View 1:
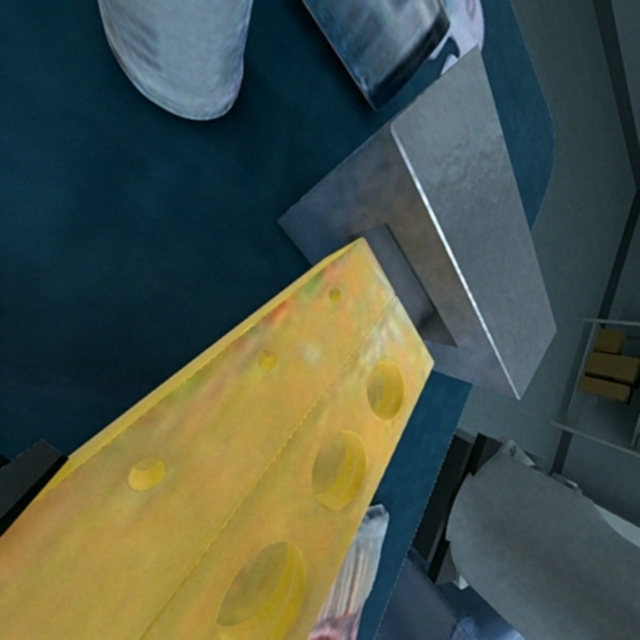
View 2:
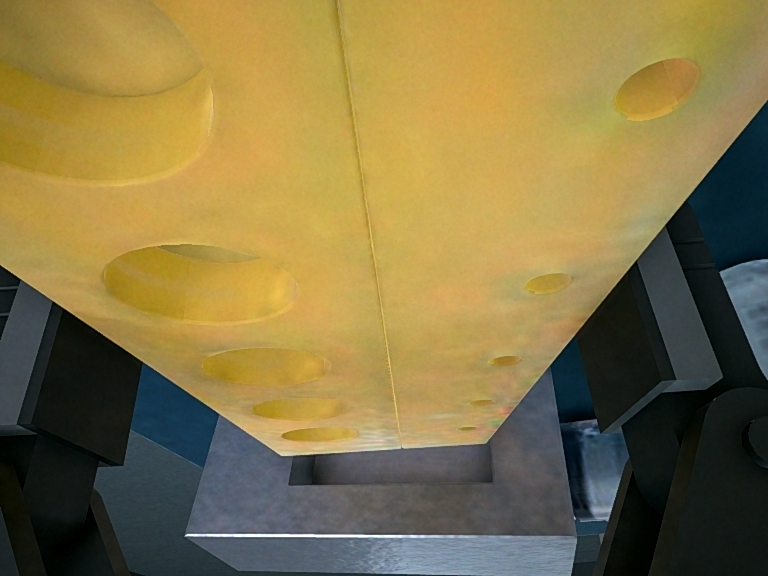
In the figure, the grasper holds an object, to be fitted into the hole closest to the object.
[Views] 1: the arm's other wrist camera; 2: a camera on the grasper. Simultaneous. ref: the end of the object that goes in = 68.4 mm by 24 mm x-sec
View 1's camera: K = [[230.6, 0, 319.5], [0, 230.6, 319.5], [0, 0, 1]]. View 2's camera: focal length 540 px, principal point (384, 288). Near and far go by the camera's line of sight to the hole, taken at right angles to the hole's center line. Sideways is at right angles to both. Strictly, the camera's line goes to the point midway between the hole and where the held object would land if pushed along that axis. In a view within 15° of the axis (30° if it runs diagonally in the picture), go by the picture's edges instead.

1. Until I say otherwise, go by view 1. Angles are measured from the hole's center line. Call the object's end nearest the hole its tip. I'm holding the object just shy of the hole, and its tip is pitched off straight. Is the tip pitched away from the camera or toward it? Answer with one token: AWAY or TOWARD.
AWAY

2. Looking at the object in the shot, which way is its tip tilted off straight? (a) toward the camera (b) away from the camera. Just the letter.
b

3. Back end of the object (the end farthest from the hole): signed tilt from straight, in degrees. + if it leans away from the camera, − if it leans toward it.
-19°

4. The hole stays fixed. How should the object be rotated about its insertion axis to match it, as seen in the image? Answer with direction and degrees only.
clockwise 5 degrees

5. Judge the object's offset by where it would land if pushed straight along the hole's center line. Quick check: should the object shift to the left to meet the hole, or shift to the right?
It should shift to the right.

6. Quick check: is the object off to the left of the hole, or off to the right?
It's off to the left.

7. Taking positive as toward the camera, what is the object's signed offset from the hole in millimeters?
-7.0 mm
